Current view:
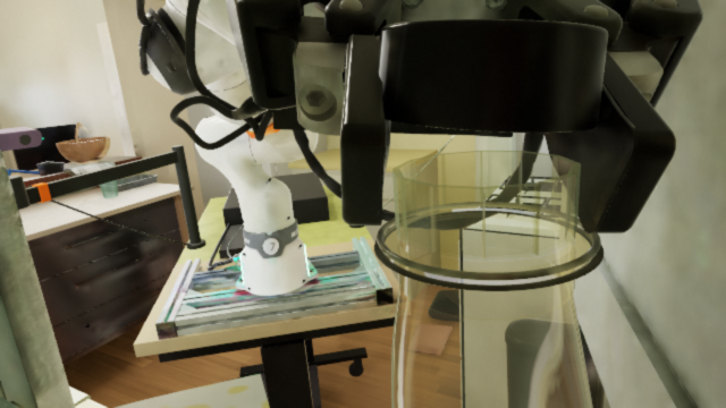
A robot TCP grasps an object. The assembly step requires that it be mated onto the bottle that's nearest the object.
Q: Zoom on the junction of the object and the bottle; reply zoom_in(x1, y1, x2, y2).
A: zoom_in(290, 0, 690, 400)
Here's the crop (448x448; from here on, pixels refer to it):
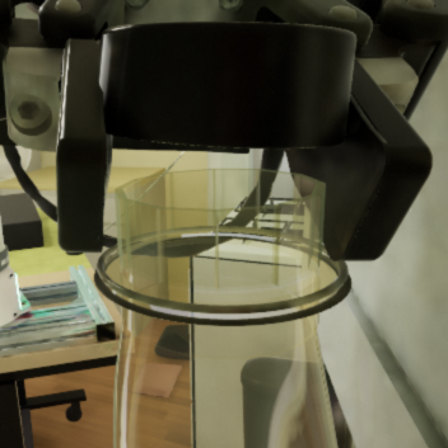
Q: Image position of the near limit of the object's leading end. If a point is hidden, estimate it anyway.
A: (212, 148)
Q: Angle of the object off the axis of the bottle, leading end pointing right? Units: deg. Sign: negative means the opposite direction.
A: -6
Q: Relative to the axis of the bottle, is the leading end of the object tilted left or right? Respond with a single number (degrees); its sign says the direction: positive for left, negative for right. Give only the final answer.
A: 6
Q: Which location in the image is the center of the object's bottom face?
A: (212, 132)
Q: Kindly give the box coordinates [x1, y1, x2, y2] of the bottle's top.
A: [114, 168, 325, 211]
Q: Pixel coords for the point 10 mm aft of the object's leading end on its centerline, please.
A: (218, 71)
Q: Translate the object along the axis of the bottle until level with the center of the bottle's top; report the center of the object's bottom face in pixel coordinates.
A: (212, 183)
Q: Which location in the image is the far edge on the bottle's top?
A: (214, 168)
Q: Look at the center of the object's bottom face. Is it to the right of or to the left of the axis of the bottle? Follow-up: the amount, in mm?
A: 0.3 mm left
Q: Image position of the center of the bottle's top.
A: (214, 186)
